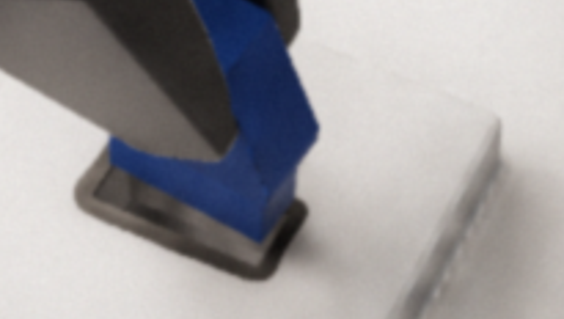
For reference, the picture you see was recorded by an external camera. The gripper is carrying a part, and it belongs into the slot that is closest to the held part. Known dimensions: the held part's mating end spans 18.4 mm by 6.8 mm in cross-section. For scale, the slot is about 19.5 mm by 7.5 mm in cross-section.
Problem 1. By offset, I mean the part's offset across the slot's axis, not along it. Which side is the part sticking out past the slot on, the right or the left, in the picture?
right
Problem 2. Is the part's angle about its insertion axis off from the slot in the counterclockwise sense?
No.
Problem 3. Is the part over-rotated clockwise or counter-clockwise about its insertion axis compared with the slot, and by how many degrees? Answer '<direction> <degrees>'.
clockwise 5
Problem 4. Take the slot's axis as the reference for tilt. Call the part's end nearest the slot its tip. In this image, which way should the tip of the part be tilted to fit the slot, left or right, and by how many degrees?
Right, 2 degrees
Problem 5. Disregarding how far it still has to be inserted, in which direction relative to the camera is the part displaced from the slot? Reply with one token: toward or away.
away
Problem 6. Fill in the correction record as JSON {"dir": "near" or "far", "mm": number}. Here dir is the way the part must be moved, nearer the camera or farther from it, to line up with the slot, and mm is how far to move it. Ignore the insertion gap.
{"dir": "near", "mm": 1.4}
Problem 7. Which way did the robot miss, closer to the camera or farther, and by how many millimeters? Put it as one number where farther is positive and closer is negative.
+1.4 mm
